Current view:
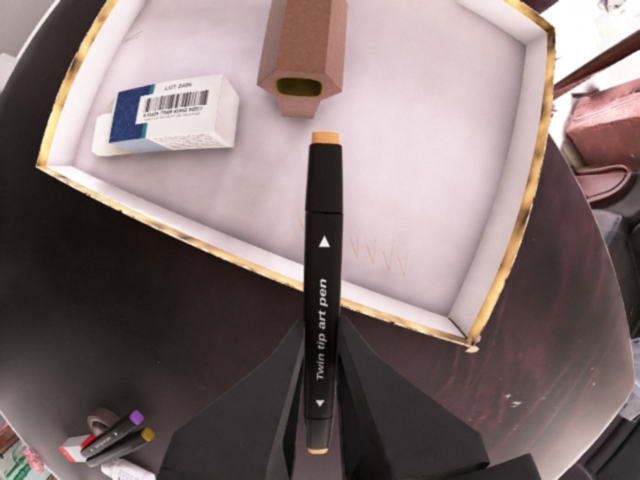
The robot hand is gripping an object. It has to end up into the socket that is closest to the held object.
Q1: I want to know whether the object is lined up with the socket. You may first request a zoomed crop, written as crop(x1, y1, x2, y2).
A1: crop(200, 0, 470, 270)
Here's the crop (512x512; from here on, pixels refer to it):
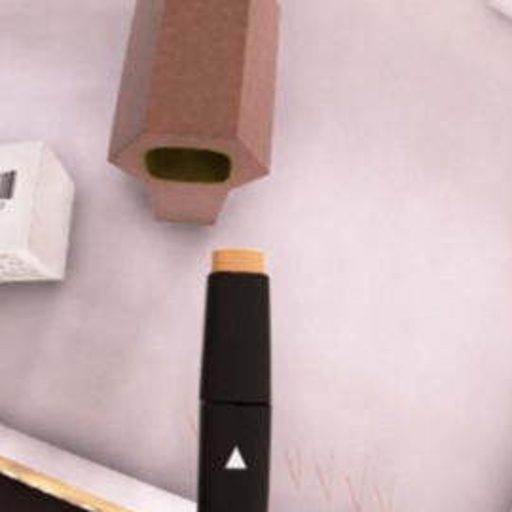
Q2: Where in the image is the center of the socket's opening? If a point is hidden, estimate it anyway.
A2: [188, 166]
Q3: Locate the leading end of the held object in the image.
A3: [237, 253]
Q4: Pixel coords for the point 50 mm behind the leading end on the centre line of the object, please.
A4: [232, 502]
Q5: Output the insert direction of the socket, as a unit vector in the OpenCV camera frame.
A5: [0.08, -0.99, -0.12]
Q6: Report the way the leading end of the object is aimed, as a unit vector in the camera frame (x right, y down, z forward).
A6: [0.02, -0.99, -0.13]
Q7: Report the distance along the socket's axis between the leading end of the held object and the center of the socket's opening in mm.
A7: 24.7 mm
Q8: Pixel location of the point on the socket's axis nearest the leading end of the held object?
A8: [177, 265]
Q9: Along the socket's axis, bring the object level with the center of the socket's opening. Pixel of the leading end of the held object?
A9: [246, 144]
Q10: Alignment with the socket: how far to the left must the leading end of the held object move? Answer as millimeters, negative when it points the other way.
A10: +12.4
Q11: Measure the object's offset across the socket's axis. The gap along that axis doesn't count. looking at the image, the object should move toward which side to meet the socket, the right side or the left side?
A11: the left side
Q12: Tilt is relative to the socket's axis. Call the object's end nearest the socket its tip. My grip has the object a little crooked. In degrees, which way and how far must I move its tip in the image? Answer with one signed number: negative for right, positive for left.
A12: -3°
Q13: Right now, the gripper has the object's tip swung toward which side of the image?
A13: Left
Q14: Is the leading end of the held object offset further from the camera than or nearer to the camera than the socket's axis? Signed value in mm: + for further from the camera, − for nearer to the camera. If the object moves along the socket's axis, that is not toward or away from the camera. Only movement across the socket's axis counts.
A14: -14.5
